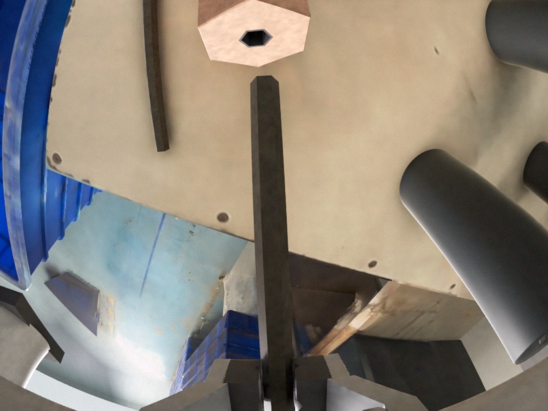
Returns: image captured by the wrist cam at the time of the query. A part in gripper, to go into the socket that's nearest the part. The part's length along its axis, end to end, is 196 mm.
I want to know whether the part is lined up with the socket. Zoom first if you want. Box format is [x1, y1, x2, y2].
[140, 0, 360, 220]
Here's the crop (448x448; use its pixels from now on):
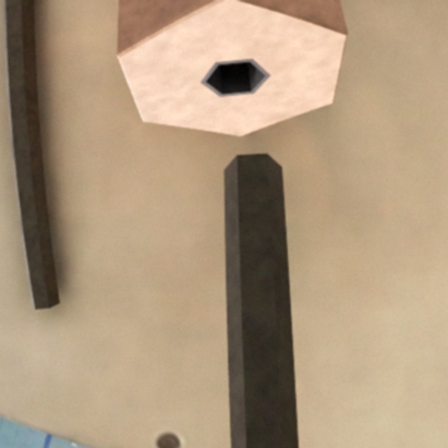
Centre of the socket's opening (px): [235, 78]
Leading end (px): [253, 168]
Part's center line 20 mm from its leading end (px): [257, 270]
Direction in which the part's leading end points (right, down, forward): [-0.05, -0.99, 0.14]
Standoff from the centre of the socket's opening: 24 mm
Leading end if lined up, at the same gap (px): [246, 180]
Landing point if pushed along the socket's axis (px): [241, 64]
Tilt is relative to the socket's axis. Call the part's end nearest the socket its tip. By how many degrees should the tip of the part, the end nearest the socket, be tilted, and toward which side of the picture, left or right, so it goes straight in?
3° to the left
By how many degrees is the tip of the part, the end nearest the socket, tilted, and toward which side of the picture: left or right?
3° to the right
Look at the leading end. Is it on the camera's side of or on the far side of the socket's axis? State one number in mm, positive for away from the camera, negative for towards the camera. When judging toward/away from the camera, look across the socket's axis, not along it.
-5
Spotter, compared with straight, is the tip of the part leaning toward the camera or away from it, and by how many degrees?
Away from the camera, 7°
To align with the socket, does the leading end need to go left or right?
Left
